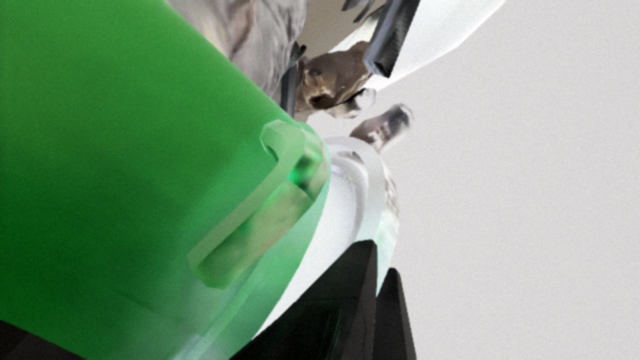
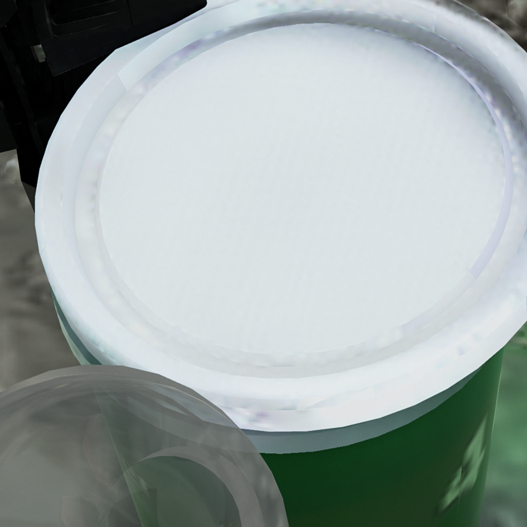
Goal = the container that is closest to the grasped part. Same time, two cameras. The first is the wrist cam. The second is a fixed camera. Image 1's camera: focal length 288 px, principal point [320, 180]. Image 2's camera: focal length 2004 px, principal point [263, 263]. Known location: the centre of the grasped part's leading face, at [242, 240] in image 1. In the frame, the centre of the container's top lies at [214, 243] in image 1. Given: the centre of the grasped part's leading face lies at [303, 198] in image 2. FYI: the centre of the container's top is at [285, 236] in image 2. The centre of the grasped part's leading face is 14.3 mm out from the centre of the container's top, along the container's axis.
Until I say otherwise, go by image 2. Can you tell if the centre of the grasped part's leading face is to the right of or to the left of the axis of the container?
right
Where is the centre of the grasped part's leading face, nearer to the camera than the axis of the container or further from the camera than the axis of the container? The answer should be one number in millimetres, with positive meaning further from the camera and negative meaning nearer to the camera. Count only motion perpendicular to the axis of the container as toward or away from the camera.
7.2
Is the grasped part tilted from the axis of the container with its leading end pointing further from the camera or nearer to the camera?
further
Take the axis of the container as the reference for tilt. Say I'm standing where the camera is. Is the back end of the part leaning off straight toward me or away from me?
Toward
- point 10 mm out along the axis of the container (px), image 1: [226, 250]
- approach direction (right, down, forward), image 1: [-0.64, -0.62, -0.45]
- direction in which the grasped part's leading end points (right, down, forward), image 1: [-0.57, -0.70, -0.44]
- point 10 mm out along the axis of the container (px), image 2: [283, 221]
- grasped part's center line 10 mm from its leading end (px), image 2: [300, 184]
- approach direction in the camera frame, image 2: [0.07, 0.62, 0.78]
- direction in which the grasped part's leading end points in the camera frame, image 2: [0.14, 0.56, 0.82]
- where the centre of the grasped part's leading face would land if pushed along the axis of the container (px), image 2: [305, 221]
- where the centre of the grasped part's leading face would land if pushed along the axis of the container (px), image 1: [226, 228]
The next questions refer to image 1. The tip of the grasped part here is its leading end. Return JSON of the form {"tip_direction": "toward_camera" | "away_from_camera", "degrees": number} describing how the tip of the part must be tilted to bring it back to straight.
{"tip_direction": "away_from_camera", "degrees": 2}
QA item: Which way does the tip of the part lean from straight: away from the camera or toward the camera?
The tip leans 2° toward the camera.
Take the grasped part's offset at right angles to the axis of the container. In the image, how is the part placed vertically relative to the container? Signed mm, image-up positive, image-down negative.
+11.6 mm
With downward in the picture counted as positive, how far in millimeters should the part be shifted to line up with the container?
+11.6 mm
